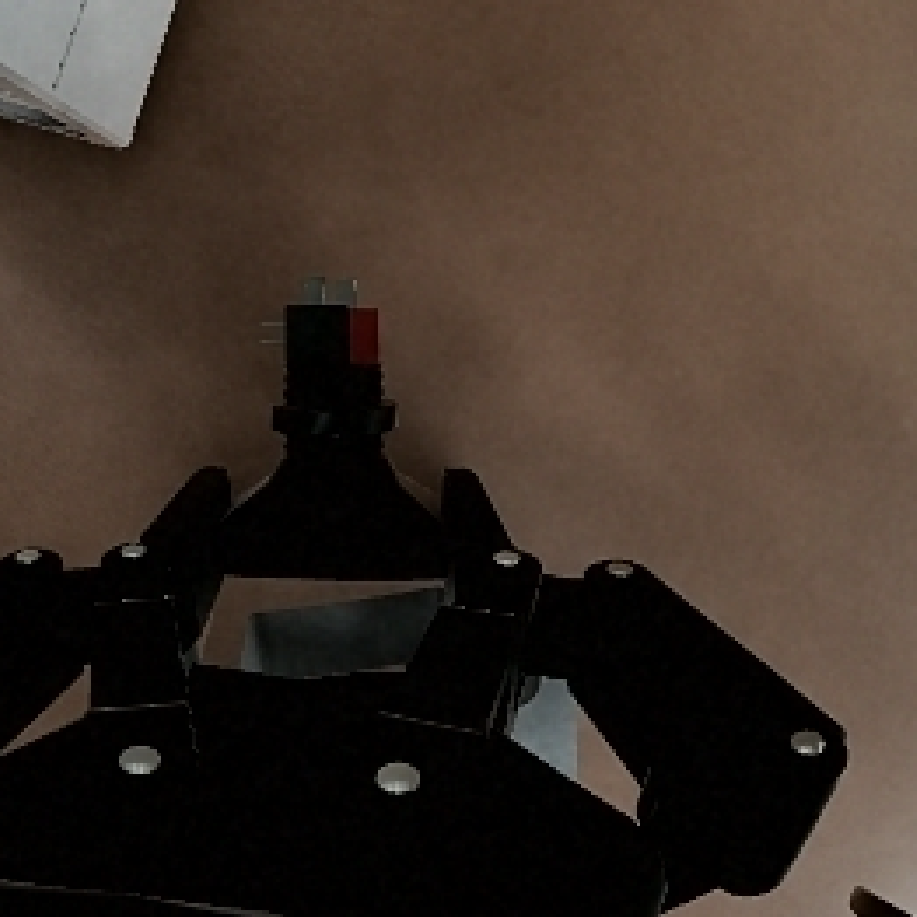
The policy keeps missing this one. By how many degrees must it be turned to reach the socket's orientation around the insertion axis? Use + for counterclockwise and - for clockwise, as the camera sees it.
5°
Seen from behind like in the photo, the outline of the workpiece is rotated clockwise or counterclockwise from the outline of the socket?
clockwise
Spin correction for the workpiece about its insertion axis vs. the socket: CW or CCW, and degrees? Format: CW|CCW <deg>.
CCW 5
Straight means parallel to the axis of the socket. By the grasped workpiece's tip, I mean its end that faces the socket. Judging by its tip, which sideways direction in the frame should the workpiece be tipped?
Right
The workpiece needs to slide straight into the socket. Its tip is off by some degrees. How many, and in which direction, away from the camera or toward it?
4 degrees, toward the camera.
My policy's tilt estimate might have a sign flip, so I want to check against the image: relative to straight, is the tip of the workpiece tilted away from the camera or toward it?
The tip is tilted toward the camera.
